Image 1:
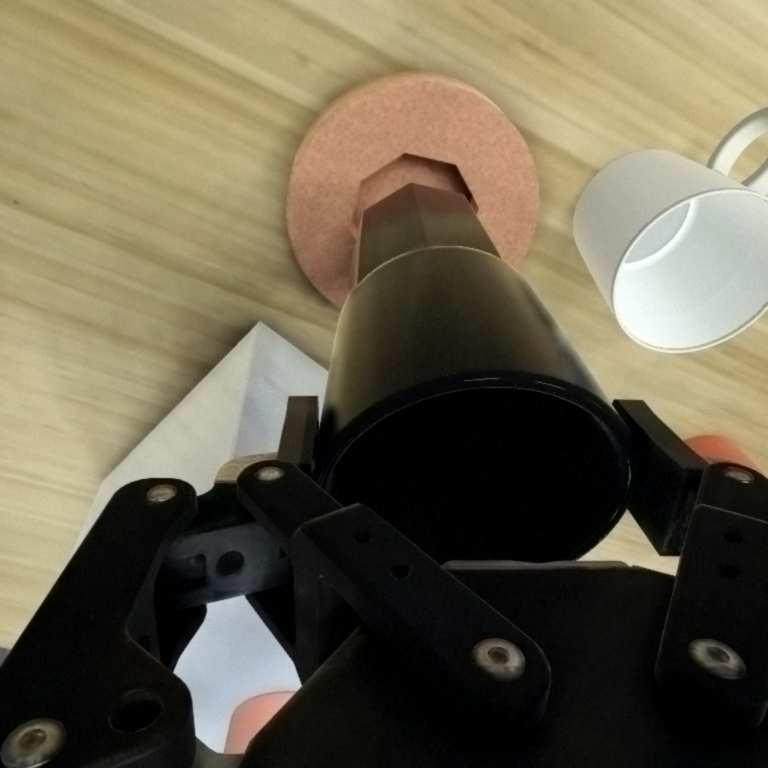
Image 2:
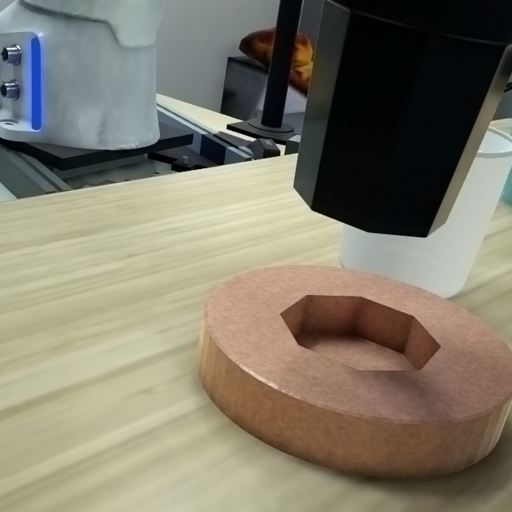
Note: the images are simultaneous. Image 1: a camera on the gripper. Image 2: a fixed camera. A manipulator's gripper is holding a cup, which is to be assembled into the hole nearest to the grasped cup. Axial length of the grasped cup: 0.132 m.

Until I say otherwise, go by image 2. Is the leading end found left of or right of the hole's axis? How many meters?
0.0075 m left

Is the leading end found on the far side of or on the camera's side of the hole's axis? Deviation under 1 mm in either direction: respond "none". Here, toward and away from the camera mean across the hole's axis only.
Camera's side

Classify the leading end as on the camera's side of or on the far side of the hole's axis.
Camera's side

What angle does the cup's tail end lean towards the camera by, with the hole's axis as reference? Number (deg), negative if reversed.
0

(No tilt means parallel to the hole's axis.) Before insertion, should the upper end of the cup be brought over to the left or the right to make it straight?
left

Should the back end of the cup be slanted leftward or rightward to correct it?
It should be slanted leftward.
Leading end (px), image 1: (418, 247)
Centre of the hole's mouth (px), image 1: (413, 219)
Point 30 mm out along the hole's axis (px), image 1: (420, 245)
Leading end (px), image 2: (368, 205)
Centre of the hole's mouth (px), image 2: (359, 329)
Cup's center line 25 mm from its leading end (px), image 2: (389, 136)
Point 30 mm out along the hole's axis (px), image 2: (378, 257)
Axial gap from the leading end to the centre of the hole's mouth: 0.0486 m
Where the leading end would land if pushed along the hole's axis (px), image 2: (339, 328)
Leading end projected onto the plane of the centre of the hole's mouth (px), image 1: (407, 203)
